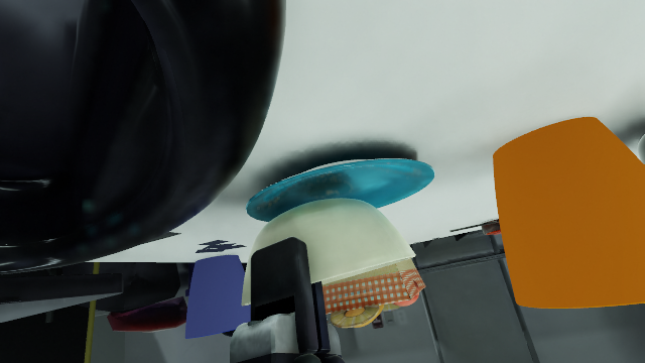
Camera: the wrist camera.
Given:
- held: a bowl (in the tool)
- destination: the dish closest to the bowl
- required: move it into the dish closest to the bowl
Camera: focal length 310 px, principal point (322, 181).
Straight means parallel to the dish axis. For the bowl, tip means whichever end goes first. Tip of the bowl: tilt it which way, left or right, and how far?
5° to the right
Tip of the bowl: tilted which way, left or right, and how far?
5° to the left
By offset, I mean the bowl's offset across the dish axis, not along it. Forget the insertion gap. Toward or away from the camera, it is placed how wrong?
Too much toward the camera
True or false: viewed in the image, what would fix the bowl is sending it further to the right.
True
